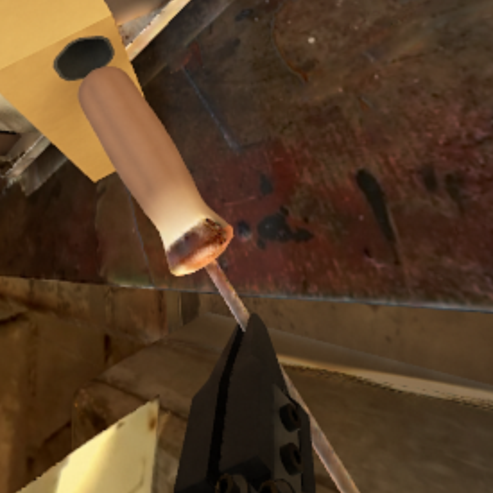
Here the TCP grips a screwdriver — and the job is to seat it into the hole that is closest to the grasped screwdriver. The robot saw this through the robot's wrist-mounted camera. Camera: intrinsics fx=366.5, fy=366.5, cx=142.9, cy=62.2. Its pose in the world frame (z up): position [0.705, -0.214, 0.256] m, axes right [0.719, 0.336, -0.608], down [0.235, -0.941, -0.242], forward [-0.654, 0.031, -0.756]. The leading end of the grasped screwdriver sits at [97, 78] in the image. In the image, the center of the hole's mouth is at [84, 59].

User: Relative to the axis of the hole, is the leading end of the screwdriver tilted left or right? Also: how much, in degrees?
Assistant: Left, 5.2 degrees
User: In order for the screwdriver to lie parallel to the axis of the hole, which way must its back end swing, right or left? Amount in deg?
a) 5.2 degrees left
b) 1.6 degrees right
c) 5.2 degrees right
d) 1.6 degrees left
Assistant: a
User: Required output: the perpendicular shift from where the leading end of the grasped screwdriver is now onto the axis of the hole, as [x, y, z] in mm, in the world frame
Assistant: [-0.9, -1.5, 0.3]
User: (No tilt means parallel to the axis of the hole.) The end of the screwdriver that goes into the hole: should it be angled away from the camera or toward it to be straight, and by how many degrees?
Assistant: Away from the camera, 5.9°
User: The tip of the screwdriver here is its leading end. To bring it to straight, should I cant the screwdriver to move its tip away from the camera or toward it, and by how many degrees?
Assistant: Tip away from the camera, 5.9°
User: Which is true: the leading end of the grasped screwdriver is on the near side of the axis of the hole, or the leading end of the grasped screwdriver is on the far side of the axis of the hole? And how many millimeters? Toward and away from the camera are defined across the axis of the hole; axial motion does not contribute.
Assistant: Near side, 0.7 mm
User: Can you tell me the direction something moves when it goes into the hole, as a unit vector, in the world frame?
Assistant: [-0.84, 0.54, 0.00]
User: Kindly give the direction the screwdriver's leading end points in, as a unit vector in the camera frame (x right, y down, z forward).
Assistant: [-0.52, -0.72, 0.47]
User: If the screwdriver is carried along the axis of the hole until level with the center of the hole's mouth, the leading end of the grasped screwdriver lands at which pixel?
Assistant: [87, 57]
